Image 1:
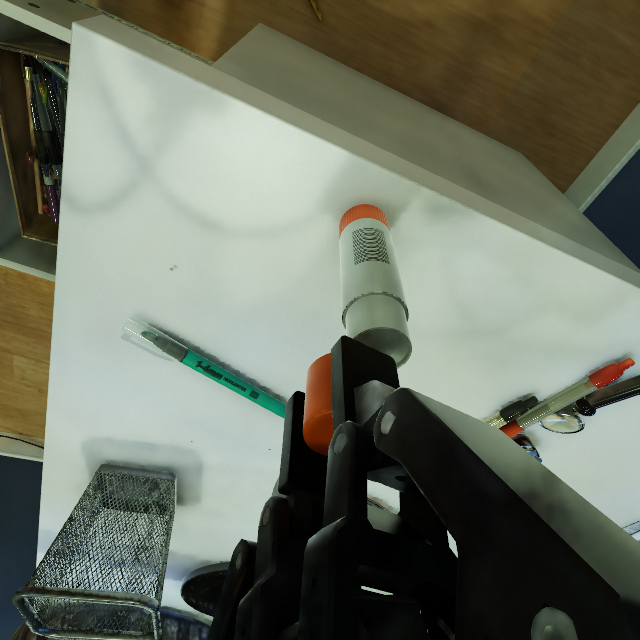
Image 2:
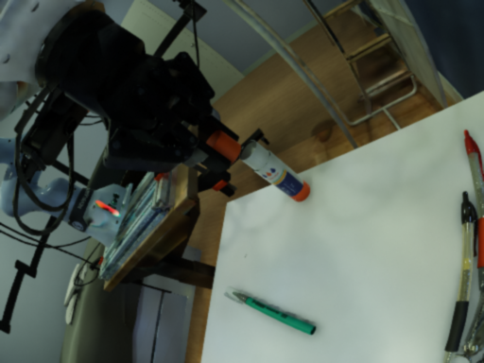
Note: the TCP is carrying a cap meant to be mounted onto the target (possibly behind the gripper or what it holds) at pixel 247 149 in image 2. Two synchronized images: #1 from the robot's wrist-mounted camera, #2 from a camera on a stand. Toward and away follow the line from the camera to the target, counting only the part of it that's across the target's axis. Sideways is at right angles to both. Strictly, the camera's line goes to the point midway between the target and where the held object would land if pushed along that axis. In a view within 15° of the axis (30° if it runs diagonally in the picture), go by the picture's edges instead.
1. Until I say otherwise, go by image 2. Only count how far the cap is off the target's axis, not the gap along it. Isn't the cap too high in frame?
No

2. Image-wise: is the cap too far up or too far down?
Too far down

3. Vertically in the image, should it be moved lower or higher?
Higher

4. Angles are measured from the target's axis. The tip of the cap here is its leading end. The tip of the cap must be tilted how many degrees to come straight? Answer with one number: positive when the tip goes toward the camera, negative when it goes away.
-2°

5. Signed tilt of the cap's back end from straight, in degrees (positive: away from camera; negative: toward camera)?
+2°
